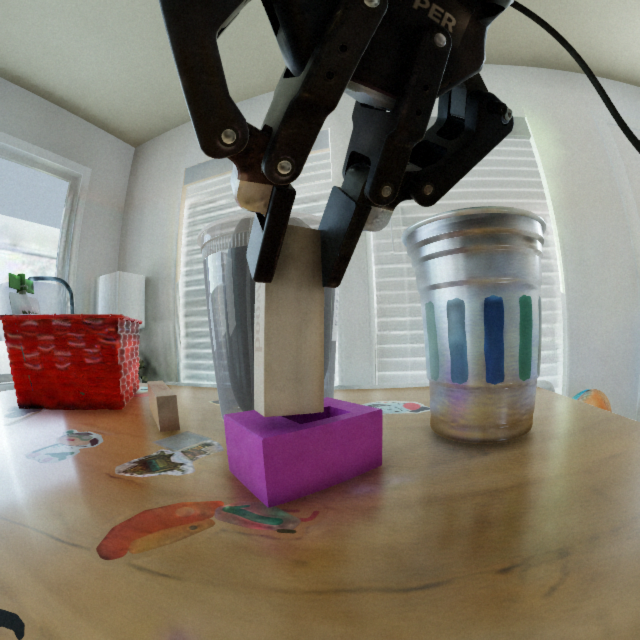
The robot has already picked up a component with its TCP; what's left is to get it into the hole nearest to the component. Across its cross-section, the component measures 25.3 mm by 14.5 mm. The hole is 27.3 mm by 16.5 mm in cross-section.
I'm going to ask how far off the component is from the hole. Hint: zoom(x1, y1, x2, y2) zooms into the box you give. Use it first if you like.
zoom(100, 190, 410, 500)
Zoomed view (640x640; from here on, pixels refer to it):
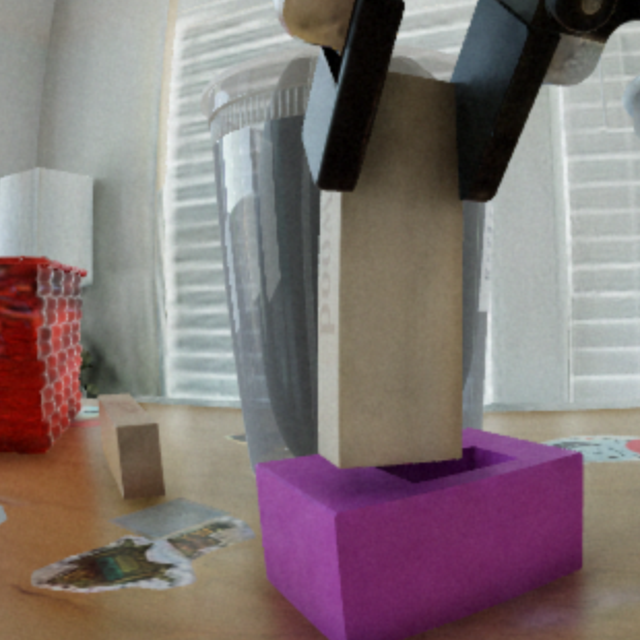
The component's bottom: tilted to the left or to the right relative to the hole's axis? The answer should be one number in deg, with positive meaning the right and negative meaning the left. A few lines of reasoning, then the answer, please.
Bottom at (389, 457)
50 mm back along its center line: (390, 205)
If it were straight, that would be at (379, 203)
The difference has a component of 10.6 px to the right
At about 5.06 px/mm, that's 10.6 / 5.06 = 2.1 mm
Its upper end leans asin(2.1 / 50) = 2° that way, so its bottom points to the left
Final answer: -2
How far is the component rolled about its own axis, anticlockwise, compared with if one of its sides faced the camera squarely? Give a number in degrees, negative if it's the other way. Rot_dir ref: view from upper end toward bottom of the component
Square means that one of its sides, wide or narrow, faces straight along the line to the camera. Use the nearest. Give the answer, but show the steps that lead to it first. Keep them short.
Across its bottom, its midline runs from (327, 461) to (446, 452)
Square to the camera, that would run from (325, 456) to (453, 457)
So it's rolled about 22° anticlockwise
Final answer: 22
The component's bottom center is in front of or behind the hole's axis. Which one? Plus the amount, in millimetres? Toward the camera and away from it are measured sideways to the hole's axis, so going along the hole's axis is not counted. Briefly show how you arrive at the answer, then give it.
Bottom at (389, 457), hole at (447, 463)
Gap along the axis ≈ 4.6 mm
Pushed straight in, it lands at (390, 479)
Its miss has a component of 14.3 px toward the viewer
Scale that way ≈ 1.3 px/mm
Offset = 14.3 / 1.3 = 11.0 mm
Final answer: 11.0 mm in front
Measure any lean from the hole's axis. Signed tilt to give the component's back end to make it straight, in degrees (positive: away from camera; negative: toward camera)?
-3°
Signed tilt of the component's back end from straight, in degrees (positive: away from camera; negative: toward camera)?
+3°
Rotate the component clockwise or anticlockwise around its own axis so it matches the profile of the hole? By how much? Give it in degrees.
9° anticlockwise
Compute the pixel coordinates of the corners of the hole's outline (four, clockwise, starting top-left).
(373, 466), (473, 446), (519, 458), (414, 483)
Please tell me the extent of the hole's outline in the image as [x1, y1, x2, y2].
[373, 446, 519, 483]
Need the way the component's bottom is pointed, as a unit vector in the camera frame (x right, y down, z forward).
[0.00, 1.00, -0.09]
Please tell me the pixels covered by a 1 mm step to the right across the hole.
4.6
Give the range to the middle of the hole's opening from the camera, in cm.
14.1 cm
